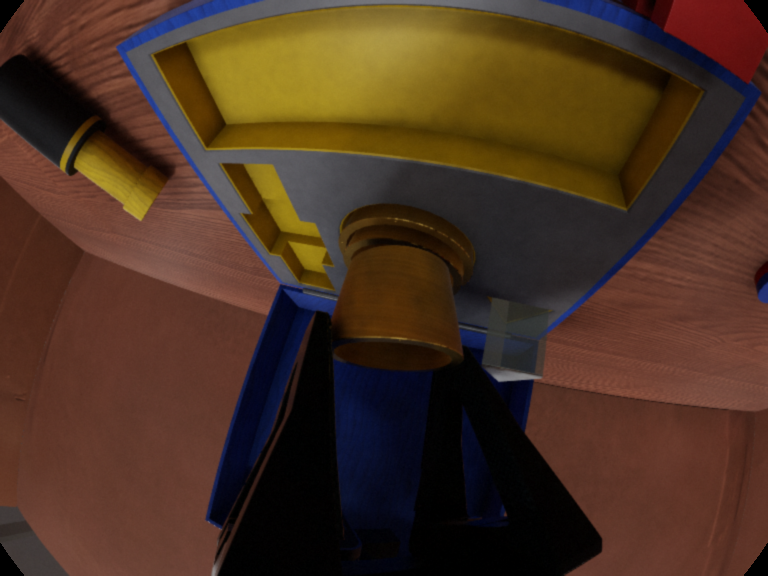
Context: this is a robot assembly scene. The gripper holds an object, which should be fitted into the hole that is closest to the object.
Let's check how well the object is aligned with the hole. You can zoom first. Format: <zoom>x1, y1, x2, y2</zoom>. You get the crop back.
<zoom>230, 20, 580, 370</zoom>
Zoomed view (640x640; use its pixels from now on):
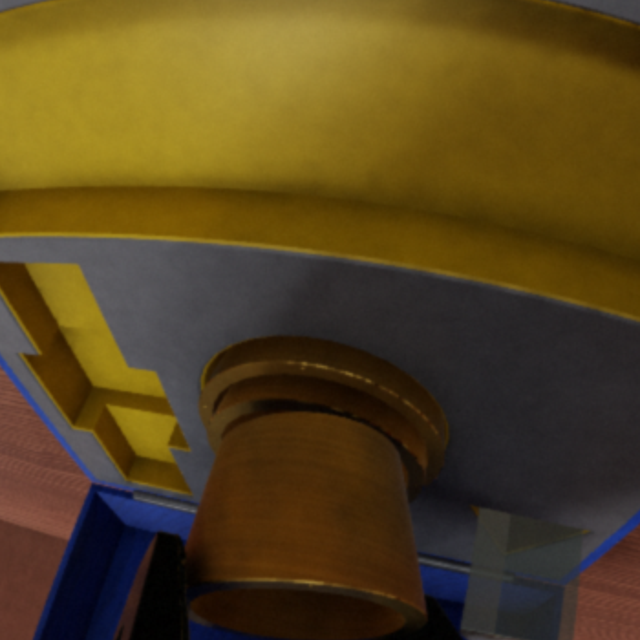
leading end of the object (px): (309,460)
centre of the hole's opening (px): (313,465)
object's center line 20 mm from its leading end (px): (301,562)
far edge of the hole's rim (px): (303,501)
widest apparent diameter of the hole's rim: 191 px
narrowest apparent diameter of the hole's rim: 86 px
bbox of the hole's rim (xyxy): [221, 410, 407, 508]
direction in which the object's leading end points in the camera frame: [0.09, -0.90, 0.43]
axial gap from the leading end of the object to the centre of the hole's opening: 9.2 mm
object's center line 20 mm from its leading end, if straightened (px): (281,559)
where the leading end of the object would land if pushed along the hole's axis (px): (320,420)

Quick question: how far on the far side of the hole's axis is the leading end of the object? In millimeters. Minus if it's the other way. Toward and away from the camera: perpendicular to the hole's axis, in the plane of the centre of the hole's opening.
-20.0

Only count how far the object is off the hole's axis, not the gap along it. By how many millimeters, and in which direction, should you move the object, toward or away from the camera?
20.0 mm away from the camera

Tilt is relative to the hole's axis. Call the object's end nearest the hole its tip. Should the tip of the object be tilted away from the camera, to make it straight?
No

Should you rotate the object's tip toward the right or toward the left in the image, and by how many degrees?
Toward the right, 10°

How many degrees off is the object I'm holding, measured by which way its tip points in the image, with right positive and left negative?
-10°
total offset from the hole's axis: 20.0 mm
